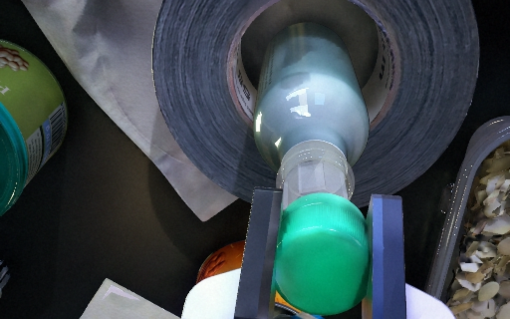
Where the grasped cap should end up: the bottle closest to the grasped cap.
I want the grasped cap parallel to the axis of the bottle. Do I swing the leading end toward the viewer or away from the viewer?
Toward
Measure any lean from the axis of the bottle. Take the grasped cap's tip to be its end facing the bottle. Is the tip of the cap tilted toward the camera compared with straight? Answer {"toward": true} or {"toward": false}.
{"toward": false}
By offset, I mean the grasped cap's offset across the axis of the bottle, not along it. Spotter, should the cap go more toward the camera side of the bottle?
No
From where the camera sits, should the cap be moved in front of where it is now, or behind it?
behind
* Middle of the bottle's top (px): (317, 215)
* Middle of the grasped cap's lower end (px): (322, 234)
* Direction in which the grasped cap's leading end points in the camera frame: [0.12, -0.35, 0.93]
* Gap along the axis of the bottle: 0.0133 m
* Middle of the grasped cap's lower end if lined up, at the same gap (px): (319, 240)
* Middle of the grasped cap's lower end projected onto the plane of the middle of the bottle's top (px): (319, 209)
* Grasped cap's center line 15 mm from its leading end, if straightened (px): (324, 267)
